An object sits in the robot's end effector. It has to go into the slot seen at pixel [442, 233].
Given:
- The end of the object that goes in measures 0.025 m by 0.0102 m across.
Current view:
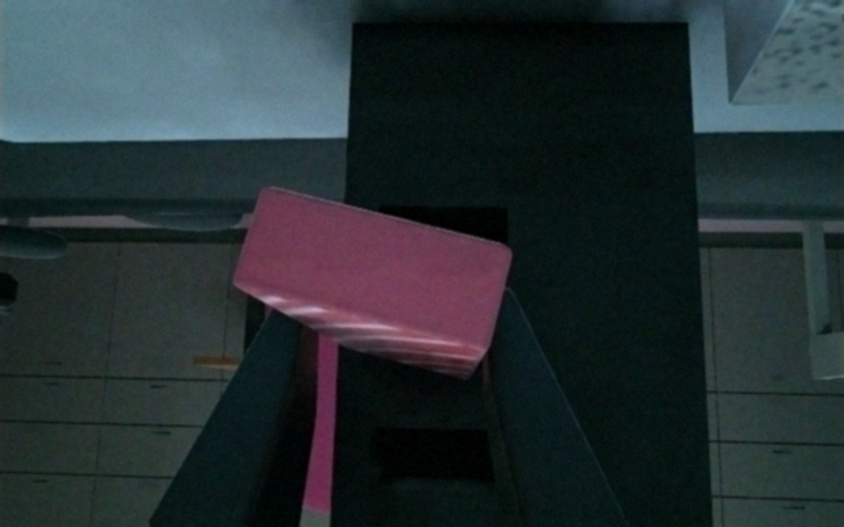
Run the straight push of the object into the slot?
Not yet. Twist the object 13° anticlockwise, as seen from its rear end. Move the object 5.7 mm to the right and 21.2 mm toward the top of the picture. Then guide it straight in.
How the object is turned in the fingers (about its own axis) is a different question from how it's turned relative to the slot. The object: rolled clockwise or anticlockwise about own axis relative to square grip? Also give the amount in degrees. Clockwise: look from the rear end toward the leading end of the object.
clockwise, 16°
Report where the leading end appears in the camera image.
(413, 338)
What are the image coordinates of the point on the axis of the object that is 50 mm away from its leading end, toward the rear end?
(392, 302)
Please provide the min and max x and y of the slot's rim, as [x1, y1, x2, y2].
[376, 205, 508, 262]
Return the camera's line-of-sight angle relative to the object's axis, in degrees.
6°
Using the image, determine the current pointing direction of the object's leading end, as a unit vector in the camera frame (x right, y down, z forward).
[0.04, 0.19, 0.98]
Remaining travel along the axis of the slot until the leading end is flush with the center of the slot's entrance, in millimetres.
Can't tell exactly from nearly end-on: probably 0 to 7 mm. A side view would help.
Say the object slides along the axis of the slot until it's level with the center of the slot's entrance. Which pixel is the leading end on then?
(413, 339)
